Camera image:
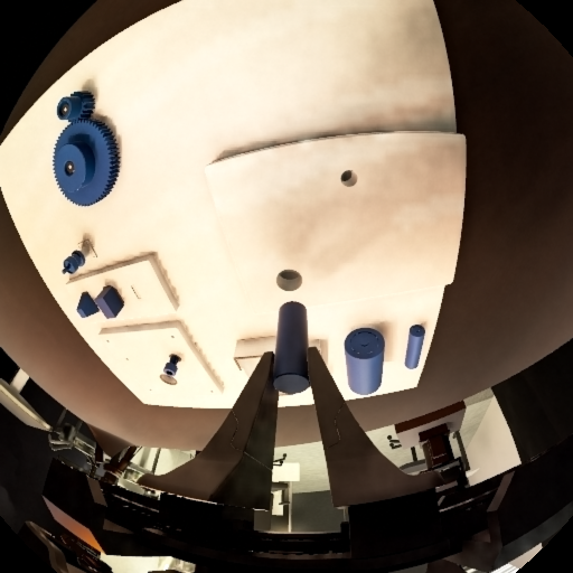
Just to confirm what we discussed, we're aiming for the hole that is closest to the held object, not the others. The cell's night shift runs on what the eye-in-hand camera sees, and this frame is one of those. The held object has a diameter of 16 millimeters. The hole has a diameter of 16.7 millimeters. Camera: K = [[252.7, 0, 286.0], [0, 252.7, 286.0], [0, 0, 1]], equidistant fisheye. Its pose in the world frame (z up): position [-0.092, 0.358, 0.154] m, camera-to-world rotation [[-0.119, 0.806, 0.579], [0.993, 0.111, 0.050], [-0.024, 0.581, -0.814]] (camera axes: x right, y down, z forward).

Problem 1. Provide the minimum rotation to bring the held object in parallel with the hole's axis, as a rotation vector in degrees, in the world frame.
[-1, 2, 0]

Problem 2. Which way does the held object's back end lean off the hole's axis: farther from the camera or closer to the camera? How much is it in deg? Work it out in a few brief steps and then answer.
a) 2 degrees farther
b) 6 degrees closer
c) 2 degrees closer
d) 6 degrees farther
Leading end at (292, 311)
30 mm back along its center line: (292, 351)
If it were straight, that would be at (292, 353)
The difference has a component of 1.4 px closer to the camera
At about 1.32 px/mm, that's 1.4 / 1.32 = 1.1 mm
Its back end leans asin(1.1 / 30) = 2° that way, so its leading end points farther from the camera
Answer: c

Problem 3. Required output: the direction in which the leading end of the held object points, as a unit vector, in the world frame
[0.03, 0.01, -1.00]

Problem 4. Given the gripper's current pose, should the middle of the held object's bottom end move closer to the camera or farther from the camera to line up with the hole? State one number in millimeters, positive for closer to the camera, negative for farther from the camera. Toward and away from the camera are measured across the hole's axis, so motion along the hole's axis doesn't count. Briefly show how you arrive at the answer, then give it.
Leading end at (292, 311), hole at (289, 280)
Gap along the axis ≈ 26.2 mm
Pushed straight in, it lands at (293, 285)
Its miss has a component of 4.5 px farther from the camera
Scale that way ≈ 1.28 px/mm
Offset = 4.5 / 1.28 = 3.5 mm
Answer: 3.5

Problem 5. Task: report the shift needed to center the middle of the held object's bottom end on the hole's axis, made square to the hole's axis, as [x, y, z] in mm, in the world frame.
[-3.2, -2.8, 0.0]

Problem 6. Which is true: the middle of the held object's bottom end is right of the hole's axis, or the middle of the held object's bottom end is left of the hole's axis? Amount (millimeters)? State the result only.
Right, 2.5 mm

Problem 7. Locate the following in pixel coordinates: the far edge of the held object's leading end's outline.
(292, 322)

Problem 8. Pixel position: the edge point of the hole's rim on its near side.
(289, 269)

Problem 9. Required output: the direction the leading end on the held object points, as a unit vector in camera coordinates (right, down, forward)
[0.03, -0.55, 0.83]
